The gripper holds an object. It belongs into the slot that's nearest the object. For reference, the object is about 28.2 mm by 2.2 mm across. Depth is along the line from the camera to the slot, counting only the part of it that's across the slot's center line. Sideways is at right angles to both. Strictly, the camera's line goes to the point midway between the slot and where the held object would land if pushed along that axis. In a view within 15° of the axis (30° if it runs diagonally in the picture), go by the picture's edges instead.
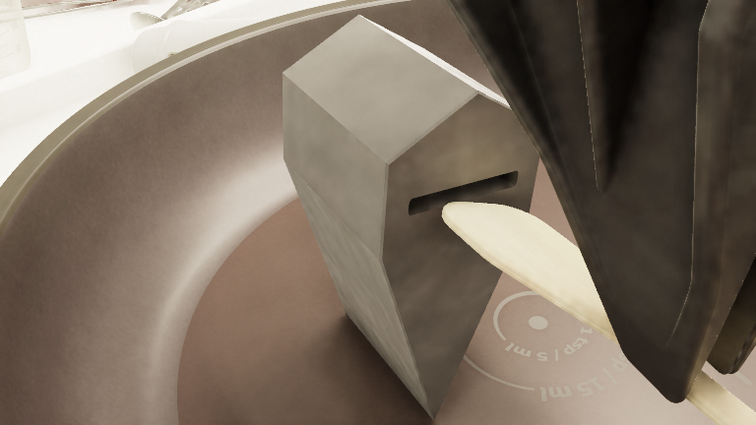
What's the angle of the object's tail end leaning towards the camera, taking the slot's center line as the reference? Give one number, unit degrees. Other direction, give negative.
3
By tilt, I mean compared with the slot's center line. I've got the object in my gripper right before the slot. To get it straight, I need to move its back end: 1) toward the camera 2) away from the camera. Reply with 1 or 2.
2
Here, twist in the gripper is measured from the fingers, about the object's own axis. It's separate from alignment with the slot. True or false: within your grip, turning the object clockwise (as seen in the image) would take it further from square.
True
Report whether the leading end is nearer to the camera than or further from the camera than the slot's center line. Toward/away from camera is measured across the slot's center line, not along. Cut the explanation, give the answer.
further
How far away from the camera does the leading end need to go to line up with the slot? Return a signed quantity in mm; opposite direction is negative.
-1.8
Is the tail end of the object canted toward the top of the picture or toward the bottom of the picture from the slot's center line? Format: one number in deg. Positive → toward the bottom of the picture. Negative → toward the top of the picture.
0
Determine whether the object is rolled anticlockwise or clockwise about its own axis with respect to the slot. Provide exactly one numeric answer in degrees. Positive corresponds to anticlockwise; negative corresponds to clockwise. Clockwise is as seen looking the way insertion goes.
-17
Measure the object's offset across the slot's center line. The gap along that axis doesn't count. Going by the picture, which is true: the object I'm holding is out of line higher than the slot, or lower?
lower
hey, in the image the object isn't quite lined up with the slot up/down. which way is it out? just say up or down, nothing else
down
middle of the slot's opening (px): [465, 192]
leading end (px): [476, 206]
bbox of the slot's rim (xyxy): [407, 169, 519, 216]
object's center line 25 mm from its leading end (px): [547, 264]
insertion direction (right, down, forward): [-0.50, -0.49, 0.71]
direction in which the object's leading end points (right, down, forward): [-0.48, -0.47, 0.74]
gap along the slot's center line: 3.6 mm
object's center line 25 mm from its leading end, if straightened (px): [549, 266]
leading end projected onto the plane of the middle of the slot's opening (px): [467, 198]
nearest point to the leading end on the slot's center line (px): [474, 200]
